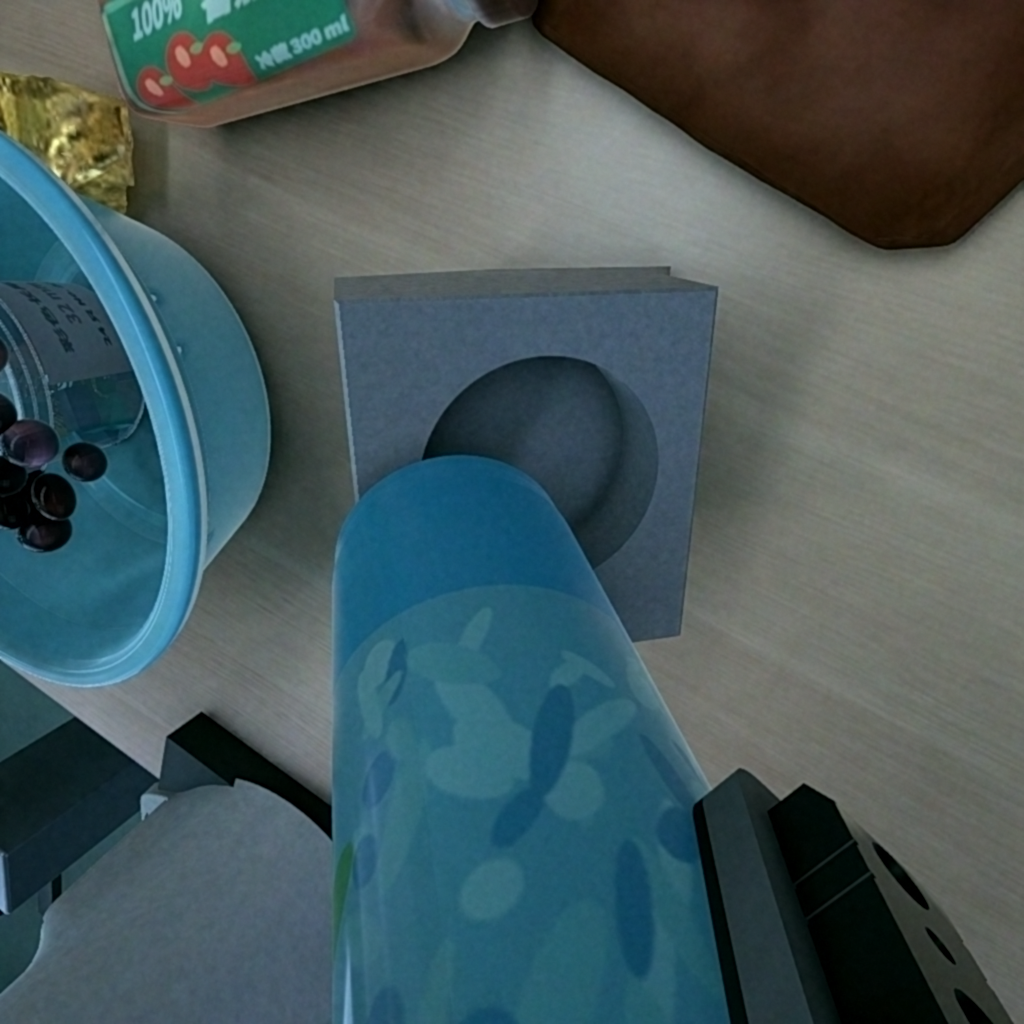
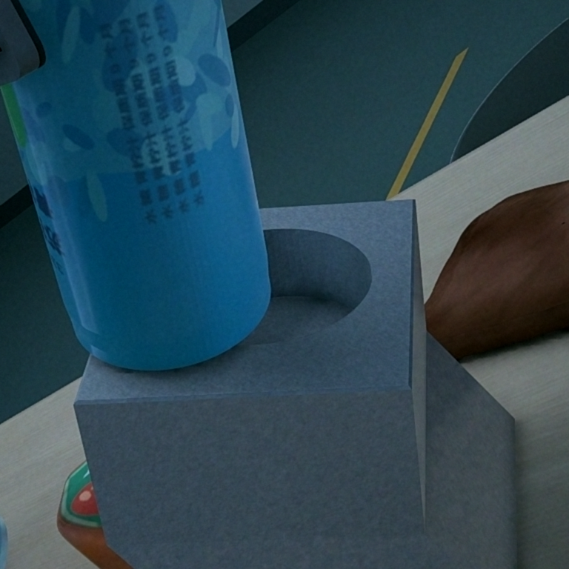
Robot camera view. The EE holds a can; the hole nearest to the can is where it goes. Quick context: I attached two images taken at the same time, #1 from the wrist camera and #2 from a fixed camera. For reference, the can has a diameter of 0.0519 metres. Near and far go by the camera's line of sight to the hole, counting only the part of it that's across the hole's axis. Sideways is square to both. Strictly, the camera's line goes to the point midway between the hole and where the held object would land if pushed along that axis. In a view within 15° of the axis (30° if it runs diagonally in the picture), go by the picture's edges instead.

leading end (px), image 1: [452, 557]
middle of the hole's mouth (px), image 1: [543, 479]
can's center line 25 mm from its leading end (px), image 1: [471, 630]
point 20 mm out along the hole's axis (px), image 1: [569, 515]
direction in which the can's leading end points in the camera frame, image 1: [-0.22, -0.51, 0.84]
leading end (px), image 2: [171, 302]
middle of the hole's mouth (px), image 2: [265, 283]
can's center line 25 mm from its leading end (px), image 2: [153, 224]
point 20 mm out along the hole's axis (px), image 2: [255, 217]
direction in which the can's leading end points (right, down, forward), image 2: [0.13, 0.77, 0.63]
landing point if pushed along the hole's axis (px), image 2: [174, 319]
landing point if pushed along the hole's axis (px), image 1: [449, 547]

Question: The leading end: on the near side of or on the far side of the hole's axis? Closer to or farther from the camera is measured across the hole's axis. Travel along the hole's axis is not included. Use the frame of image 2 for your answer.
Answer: near side

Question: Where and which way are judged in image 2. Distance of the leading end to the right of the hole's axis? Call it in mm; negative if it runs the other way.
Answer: -24.6

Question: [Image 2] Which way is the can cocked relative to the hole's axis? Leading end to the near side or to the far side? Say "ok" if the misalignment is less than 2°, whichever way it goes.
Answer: far side

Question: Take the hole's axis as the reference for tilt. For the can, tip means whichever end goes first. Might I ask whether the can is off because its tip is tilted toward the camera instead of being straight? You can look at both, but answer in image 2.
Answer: No
